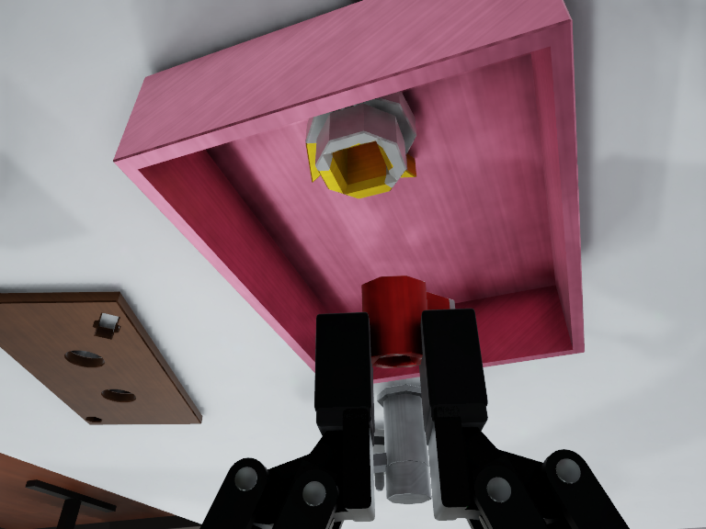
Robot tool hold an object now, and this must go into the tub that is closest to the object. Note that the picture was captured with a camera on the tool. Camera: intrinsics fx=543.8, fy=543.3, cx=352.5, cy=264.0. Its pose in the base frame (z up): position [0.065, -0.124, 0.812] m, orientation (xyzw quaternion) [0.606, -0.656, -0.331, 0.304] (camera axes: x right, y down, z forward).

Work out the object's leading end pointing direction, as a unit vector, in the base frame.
[0.24, 0.01, -0.97]
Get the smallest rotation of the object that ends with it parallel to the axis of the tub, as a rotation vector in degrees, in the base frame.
[0, 14, 0]
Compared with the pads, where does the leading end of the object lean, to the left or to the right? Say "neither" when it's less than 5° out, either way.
neither
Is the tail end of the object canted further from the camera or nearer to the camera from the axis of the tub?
Further
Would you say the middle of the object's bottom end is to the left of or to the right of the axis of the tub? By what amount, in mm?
Right, 1.3 mm
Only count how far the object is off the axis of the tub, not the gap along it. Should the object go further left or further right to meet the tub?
left
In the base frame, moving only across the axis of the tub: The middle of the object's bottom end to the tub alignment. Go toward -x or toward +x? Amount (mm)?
-x, 8.3 mm
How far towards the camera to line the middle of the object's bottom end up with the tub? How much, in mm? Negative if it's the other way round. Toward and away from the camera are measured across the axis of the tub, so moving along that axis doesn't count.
-8.3
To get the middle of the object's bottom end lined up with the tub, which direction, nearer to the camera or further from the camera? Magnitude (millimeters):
Further, 8.3 mm
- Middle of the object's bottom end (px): [410, 292]
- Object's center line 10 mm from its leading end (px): [413, 341]
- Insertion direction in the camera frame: [0.00, -0.80, 0.60]
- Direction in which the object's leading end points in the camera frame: [-0.02, -0.92, 0.39]
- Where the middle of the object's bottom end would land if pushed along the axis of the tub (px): [407, 256]
